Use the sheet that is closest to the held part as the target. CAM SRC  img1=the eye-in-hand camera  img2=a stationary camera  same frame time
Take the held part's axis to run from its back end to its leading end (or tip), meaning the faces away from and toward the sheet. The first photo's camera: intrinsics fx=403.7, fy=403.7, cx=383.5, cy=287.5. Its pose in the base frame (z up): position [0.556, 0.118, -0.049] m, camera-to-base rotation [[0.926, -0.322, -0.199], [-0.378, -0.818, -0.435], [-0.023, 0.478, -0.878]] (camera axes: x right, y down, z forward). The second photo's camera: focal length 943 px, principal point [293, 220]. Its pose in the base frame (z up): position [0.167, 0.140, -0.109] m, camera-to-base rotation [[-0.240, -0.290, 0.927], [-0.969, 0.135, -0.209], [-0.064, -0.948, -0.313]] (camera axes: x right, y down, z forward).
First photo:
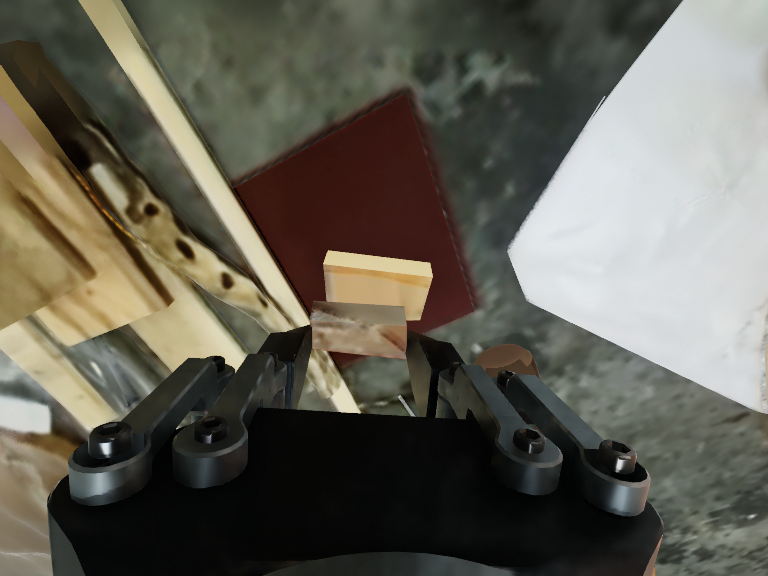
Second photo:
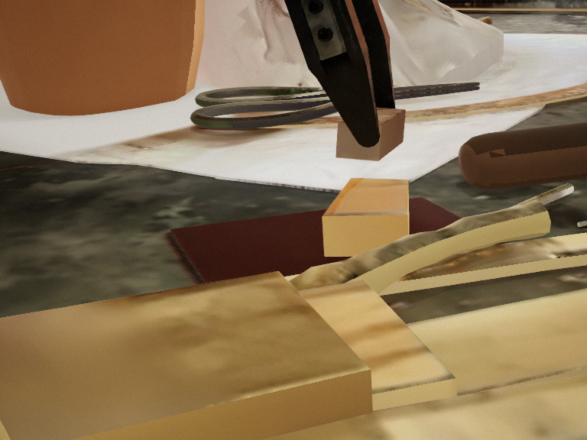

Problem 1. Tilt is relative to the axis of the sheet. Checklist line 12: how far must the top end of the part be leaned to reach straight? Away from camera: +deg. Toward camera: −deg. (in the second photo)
-3°

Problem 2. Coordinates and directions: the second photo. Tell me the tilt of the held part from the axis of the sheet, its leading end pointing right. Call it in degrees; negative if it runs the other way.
-6

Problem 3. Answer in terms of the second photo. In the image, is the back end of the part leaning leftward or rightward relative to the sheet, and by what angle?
Rightward, 6°

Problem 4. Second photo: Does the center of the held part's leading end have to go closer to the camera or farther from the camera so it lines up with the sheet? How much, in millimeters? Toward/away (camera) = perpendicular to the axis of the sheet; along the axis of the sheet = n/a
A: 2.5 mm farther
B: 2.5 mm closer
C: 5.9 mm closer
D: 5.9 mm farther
A

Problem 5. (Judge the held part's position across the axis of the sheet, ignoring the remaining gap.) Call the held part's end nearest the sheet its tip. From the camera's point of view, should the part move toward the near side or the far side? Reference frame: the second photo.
Toward the far side.

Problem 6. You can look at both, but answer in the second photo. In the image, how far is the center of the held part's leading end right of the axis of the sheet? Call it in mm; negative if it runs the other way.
14.8

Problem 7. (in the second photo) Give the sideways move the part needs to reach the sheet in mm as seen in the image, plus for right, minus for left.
-14.8 mm
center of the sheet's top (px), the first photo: [367, 255]
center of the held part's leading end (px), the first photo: [360, 320]
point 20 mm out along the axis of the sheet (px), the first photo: [364, 272]
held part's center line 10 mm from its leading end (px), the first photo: [360, 335]
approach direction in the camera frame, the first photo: [0.02, -0.48, 0.88]
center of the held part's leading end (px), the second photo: [370, 150]
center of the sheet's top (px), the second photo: [337, 240]
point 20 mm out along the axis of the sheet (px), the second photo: [335, 193]
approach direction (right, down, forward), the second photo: [0.06, 0.95, 0.31]
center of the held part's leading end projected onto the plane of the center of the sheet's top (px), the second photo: [374, 241]
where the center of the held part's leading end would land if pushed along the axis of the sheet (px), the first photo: [365, 281]
